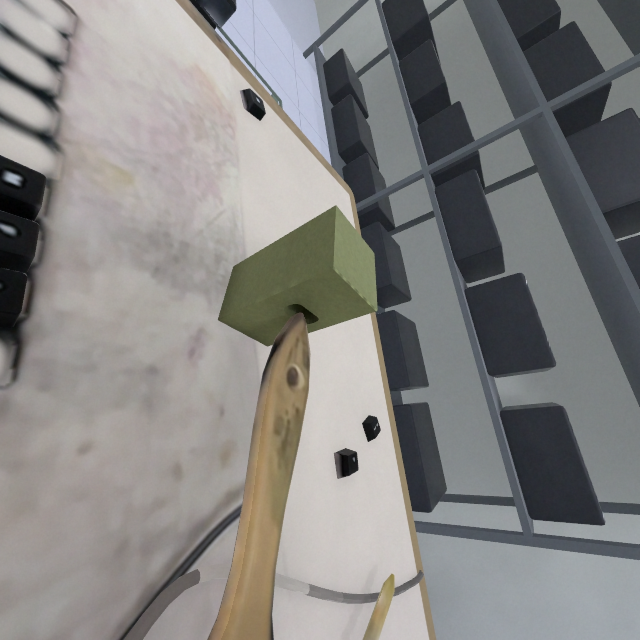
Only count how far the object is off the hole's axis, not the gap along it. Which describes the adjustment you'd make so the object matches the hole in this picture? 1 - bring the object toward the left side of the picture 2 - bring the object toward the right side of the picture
2

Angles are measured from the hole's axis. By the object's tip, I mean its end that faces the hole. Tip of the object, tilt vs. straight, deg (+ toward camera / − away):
-4°

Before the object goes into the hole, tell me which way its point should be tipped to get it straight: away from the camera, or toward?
Toward

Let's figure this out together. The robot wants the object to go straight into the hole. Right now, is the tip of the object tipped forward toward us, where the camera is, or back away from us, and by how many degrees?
Back away from us, 4 degrees.

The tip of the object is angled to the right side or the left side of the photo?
It is angled to the right side.

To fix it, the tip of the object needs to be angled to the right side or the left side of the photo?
It needs to be angled to the left side.

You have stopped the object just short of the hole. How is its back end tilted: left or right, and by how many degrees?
Left, 2°

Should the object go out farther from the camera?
Yes

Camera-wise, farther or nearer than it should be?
Nearer
